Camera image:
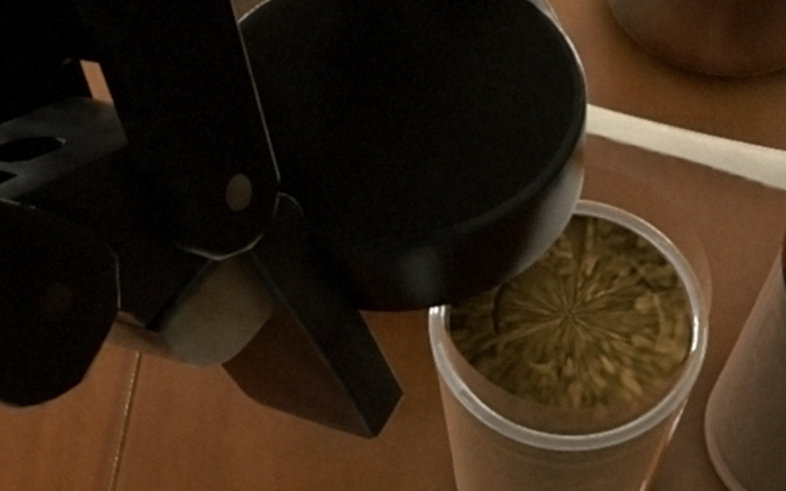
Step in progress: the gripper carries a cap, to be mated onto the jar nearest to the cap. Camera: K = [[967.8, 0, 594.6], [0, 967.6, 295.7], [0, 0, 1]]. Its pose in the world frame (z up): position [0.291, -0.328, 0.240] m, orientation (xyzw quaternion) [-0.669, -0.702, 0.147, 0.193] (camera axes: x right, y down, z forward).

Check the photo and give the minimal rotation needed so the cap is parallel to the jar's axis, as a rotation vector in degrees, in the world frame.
[-1, 5, 0]
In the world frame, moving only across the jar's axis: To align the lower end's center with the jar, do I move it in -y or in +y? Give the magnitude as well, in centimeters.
2.25 cm +y
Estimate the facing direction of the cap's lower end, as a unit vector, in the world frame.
[0.08, 0.03, -1.00]
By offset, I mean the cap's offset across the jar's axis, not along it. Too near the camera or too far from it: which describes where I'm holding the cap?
Too far from it.
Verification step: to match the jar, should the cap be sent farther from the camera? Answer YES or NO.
NO
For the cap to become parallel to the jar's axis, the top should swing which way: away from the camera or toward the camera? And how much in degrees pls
5 degrees toward
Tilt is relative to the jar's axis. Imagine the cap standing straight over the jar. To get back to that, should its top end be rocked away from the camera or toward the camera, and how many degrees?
Toward the camera, 5 degrees.
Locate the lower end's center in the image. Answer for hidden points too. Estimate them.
(405, 160)
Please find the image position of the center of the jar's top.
(570, 312)
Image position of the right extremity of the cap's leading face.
(583, 156)
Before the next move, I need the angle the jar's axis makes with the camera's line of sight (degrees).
27
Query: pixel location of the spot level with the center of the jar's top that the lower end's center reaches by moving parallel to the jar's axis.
(425, 282)
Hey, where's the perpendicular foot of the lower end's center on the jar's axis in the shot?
(584, 196)
